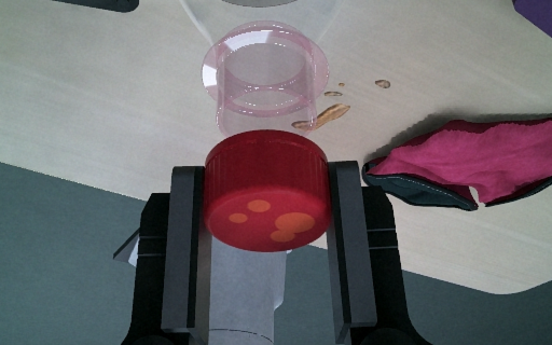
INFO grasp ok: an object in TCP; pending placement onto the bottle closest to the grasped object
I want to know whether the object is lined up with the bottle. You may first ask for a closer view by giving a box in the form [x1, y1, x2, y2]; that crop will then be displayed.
[140, 20, 400, 280]
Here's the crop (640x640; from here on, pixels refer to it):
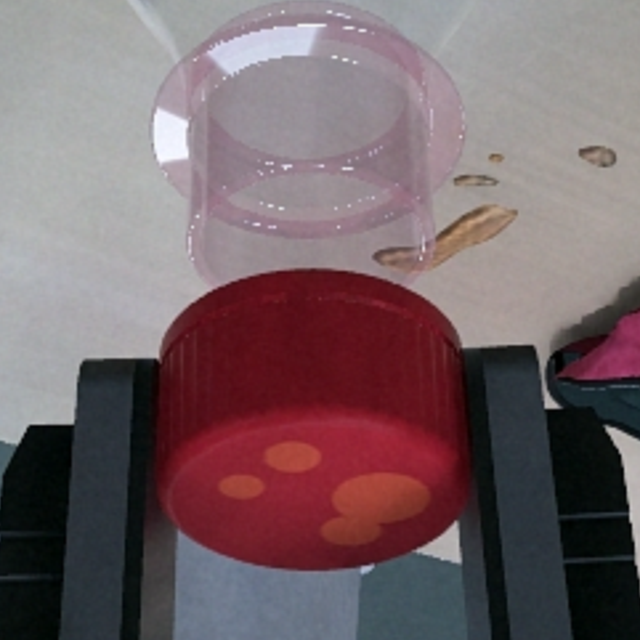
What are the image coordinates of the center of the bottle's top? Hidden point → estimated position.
[311, 249]
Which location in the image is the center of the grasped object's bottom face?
[311, 362]
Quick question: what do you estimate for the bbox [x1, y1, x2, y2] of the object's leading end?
[159, 266, 462, 444]
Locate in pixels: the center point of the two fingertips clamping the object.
[312, 453]
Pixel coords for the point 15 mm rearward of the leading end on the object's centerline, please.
[312, 497]
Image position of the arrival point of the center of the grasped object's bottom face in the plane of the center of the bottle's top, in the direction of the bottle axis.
[311, 269]
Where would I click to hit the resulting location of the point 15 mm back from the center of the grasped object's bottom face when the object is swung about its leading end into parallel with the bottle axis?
[312, 500]
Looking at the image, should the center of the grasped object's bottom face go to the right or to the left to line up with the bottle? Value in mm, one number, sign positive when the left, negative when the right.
-0.1
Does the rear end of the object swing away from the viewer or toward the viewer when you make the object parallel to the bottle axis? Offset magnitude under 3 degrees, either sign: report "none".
none
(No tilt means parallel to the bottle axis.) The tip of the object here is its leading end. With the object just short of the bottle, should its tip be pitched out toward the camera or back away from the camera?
Out toward the camera
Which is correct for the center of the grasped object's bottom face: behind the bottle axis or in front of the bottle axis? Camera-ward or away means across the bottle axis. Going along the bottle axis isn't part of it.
Behind
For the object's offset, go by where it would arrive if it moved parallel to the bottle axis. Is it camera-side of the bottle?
No.
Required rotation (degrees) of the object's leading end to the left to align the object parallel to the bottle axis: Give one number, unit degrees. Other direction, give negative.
0
